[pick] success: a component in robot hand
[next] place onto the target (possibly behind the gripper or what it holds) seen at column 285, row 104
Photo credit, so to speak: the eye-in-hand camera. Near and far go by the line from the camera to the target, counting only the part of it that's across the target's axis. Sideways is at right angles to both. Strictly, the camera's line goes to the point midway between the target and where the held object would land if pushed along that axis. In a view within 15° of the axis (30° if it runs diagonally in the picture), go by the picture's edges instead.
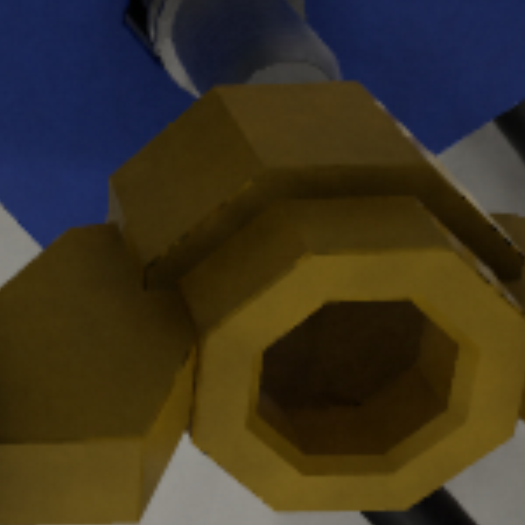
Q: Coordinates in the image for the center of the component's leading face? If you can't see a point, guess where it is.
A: [267, 227]
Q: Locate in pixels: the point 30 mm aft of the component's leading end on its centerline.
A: [374, 411]
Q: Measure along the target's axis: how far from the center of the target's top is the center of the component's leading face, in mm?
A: 22.6 mm
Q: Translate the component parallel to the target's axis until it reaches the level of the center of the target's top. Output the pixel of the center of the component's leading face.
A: [210, 130]
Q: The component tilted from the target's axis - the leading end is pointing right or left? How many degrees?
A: 0°
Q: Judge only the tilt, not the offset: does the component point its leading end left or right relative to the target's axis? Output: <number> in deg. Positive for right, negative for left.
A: 0
